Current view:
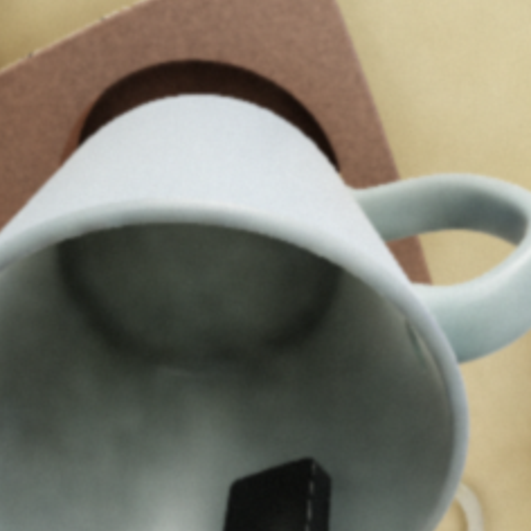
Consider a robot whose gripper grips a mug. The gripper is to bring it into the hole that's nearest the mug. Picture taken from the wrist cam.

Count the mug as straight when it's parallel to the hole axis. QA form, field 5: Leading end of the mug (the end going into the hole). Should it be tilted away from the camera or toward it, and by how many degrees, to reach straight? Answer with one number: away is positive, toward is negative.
-3.3°
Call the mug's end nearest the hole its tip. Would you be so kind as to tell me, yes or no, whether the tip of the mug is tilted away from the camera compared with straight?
Yes
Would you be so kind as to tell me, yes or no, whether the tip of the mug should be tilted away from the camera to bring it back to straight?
No
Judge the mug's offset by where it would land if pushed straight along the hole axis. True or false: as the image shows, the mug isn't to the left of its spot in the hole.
True
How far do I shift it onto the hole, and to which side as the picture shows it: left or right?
3.8 mm to the left
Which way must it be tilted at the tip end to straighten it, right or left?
right
